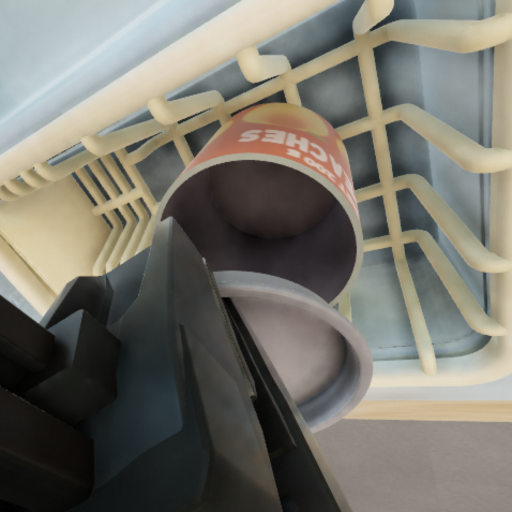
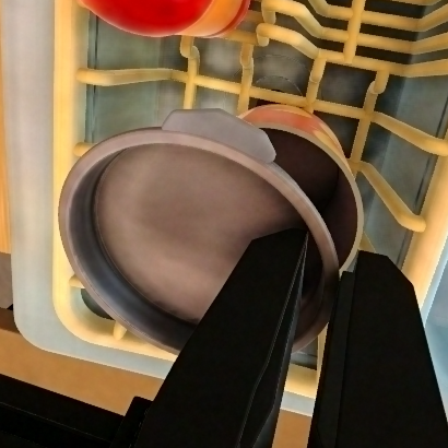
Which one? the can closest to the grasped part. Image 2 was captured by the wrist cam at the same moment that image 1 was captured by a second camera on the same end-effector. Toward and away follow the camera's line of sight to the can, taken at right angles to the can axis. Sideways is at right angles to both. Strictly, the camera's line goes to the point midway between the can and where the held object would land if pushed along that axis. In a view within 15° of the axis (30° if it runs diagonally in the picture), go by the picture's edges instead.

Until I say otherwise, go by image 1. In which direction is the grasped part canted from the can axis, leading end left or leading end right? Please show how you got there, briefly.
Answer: Leading end at [231, 356]
10 mm back along its center line: [231, 390]
If it were straight, that would be at [222, 390]
The difference has a component of 8.5 px right
At about 4.15 px/mm, that's 8.5 / 4.15 = 2.0 mm
Its rear end leans asin(2.0 / 10) = 12° that way, so its leading end points left
So: left
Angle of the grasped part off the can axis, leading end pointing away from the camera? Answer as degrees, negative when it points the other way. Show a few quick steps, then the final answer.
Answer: Leading end at [231, 356]
10 mm back along its center line: [231, 390]
If it were straight, that would be at [222, 390]
The difference has a component of 1.0 px towards the camera
At about 2.13 px/mm, that's 1.0 / 2.13 = 0.5 mm
Its rear end leans asin(0.5 / 10) = 3° that way, so its leading end points away from the camera
So: 3
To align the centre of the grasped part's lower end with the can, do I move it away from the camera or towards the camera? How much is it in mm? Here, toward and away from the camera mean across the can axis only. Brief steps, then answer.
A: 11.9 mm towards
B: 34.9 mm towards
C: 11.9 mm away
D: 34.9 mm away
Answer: Image 1: leading end at [231, 356], can at [249, 255]
Image 2: leading end at [204, 243], can at [262, 220]
Let g be the gap along the axis, d the offset away from image 1's camera, and s the offset to the right in image 1
s ≈ 2.3 mm
In image 1 it looks 27.3 mm out along the axis: 0.61 g + 0.79 d - 0.01 s = 27.3
In image 2 it looks 9.7 mm out along the axis: 0.43 g - 0.4 d + 0.81 s = 9.7
Solving: g = 29.3 mm, d = 11.9 mm
So: A
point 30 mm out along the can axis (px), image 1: [229, 328]
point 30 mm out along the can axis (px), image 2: [245, 270]
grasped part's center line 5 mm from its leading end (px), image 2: [196, 257]
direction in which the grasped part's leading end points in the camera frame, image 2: [0.22, -0.45, 0.87]
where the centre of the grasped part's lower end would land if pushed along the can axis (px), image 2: [230, 200]
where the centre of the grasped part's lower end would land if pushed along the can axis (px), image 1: [249, 284]
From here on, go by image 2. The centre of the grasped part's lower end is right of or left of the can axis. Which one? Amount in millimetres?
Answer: 11.9 mm left
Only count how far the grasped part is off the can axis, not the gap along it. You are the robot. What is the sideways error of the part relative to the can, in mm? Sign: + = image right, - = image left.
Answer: -11.9 mm
